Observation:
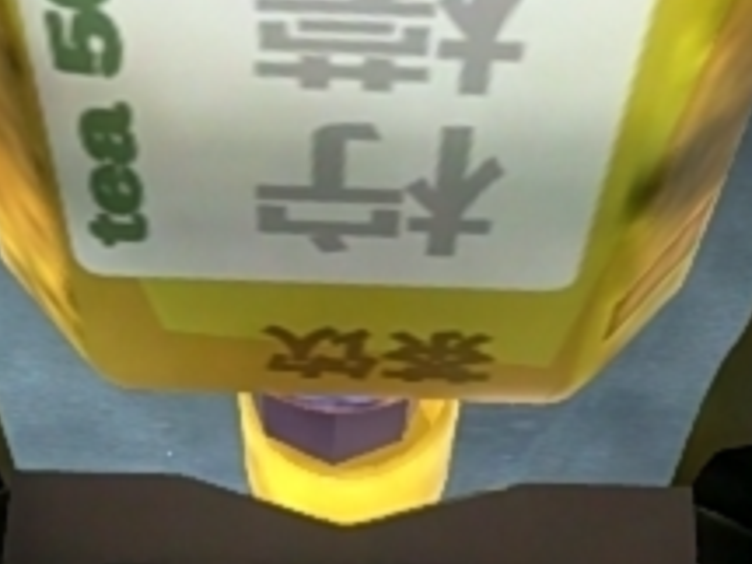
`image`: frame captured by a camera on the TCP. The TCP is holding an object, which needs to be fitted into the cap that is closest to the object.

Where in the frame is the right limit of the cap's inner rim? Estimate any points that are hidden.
(447, 375)
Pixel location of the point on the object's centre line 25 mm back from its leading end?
(340, 273)
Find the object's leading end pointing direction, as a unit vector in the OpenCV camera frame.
[-0.03, 0.69, 0.72]
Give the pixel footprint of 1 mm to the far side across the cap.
7.0
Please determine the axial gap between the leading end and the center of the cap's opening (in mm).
4.5
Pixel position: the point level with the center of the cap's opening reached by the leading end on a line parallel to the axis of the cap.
(335, 389)
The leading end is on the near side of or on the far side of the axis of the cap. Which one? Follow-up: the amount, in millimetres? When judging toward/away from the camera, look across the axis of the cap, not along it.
2.4 mm to the near side
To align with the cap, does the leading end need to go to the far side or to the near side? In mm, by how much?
2.4 mm to the far side
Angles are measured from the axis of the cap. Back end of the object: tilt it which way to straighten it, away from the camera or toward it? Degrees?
Away from the camera, 2°
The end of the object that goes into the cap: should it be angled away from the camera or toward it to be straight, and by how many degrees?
Toward the camera, 2°
